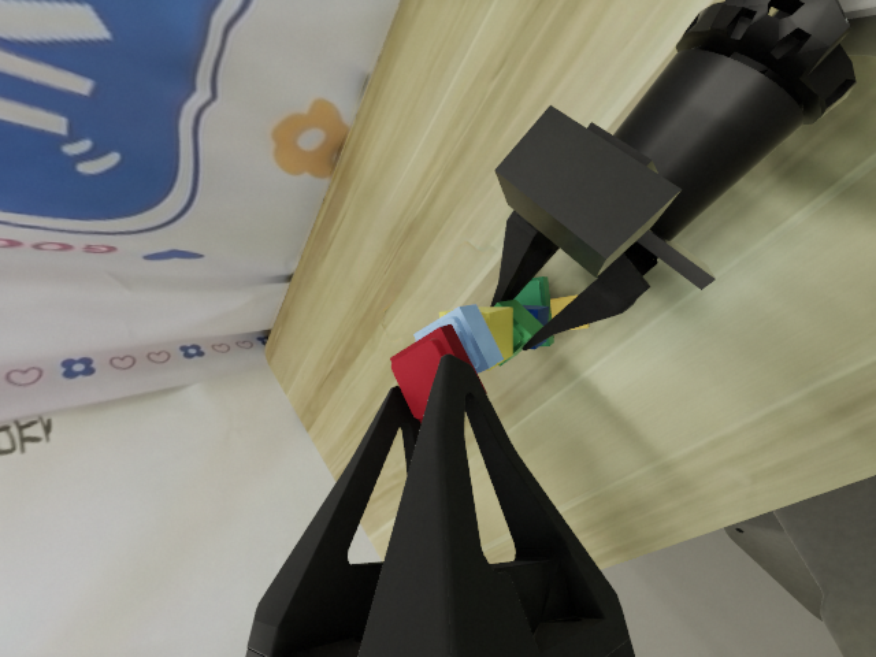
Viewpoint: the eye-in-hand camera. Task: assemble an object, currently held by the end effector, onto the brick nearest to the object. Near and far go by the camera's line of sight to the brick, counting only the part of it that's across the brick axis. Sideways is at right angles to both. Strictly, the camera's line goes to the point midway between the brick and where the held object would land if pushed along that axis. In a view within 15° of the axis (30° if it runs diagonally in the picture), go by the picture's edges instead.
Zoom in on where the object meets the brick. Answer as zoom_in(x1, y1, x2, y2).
zoom_in(400, 290, 560, 450)
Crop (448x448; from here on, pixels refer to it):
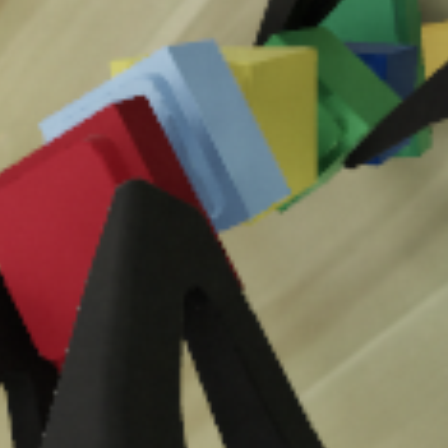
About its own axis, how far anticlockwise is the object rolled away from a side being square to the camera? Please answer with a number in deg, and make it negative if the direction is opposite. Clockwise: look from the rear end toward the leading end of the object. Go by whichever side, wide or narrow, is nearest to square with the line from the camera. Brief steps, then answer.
Across its leading end, its midline runs from [73, 137] to [164, 321]
Square to the camera, that would run from [73, 137] to [165, 321]
So it's rolled about 0°
So: 0
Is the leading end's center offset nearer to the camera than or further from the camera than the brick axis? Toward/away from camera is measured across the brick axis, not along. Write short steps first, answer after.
Leading end at [118, 228], brick at [121, 173]
Gap along the axis ≈ 10.3 mm
Pushed straight on, it lands at [151, 212]
Its miss has a component of 12.8 px nearer to the camera
Scale that way ≈ 4.89 px/mm
Offset = 12.8 / 4.89 = 2.6 mm
So: Nearer
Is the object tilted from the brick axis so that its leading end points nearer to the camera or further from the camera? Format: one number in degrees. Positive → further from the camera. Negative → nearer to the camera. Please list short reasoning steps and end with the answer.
If it were straight, the object would be seen about 37° from end-on
It's seen about 36° from end-on
Its rear end leans 37 - 36 = 1° nearer to the camera, so its leading end points further from the camera
So: +1
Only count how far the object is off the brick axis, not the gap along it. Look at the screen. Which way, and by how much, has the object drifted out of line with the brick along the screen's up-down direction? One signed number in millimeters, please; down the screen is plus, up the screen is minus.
+7.9 mm
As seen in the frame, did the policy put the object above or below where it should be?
Below
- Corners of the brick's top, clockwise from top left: [36, 134], [146, 68], [219, 218], [98, 270]
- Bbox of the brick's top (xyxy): [36, 68, 219, 270]
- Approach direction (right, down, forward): [0.55, -0.13, 0.82]
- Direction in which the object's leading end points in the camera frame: [0.54, -0.14, 0.83]
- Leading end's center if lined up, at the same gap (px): [86, 186]
